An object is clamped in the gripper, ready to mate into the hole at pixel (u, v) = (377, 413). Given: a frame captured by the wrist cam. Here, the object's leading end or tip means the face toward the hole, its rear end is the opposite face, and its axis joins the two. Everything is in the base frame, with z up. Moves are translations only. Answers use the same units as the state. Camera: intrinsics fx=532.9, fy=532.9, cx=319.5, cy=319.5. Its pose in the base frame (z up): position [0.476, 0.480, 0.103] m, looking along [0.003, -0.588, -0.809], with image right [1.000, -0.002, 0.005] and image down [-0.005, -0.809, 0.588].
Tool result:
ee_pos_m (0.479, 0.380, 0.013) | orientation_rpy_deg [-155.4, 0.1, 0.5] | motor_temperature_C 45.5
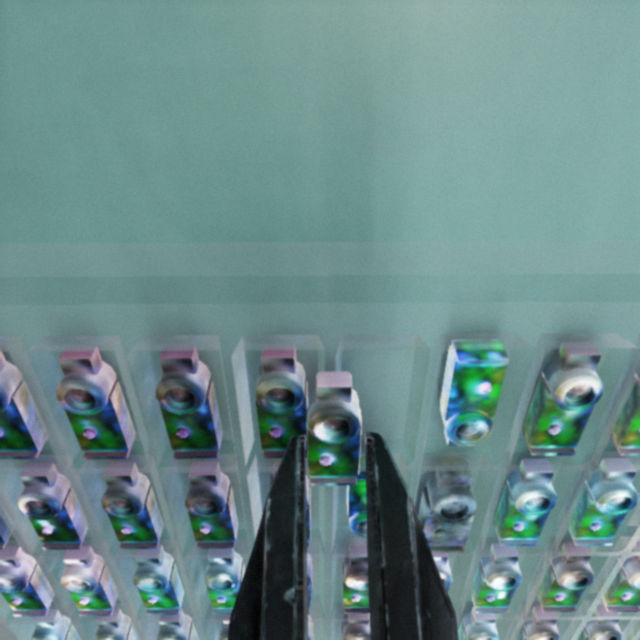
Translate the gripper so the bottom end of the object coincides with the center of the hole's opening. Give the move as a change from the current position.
(0.011, 0.000, -0.002)
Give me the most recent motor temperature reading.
45.5 C
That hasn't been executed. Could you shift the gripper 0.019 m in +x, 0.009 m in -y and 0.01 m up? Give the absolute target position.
(0.498, 0.371, 0.023)
